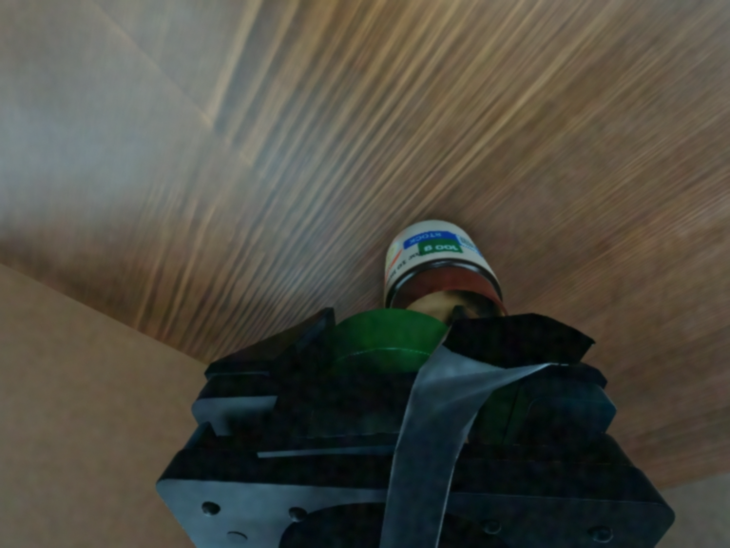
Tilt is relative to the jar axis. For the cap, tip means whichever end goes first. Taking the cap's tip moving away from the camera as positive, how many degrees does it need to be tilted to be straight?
6.6°

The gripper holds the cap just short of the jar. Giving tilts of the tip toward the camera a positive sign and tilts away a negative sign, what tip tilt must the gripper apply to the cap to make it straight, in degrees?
-6.6°

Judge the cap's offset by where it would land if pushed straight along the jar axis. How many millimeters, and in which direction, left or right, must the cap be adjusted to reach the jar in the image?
30.0 mm, right
